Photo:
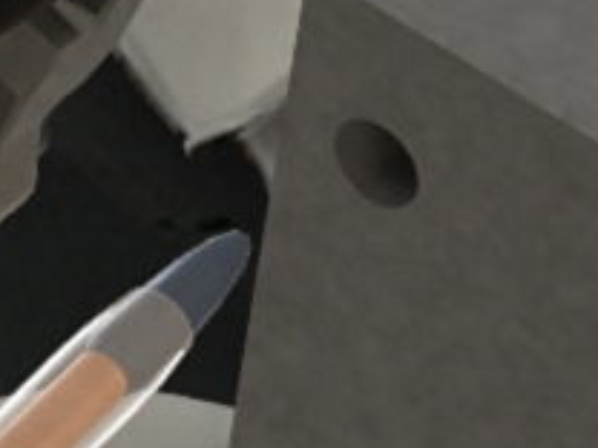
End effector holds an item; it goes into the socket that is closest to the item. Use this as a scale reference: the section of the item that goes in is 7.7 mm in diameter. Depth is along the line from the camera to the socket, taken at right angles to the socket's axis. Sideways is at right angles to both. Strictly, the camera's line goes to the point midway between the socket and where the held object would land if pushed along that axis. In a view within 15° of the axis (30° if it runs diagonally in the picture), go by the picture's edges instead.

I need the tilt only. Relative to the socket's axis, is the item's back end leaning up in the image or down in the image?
down

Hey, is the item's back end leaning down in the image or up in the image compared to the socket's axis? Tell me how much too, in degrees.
down, 3°

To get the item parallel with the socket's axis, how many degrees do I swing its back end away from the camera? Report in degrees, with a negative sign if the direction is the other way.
-4

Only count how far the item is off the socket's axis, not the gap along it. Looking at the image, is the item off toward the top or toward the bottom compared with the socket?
It's off toward the top of the image.

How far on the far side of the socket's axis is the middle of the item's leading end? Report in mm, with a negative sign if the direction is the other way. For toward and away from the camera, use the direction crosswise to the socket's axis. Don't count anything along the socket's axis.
-3

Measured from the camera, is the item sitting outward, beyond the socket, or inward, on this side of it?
Inward
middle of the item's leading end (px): (244, 237)
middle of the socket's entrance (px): (376, 163)
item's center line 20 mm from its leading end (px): (92, 385)
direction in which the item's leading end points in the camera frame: [0.62, -0.57, 0.54]
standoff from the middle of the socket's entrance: 17 mm
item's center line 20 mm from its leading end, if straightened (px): (91, 368)
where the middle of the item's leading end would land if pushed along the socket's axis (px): (372, 127)
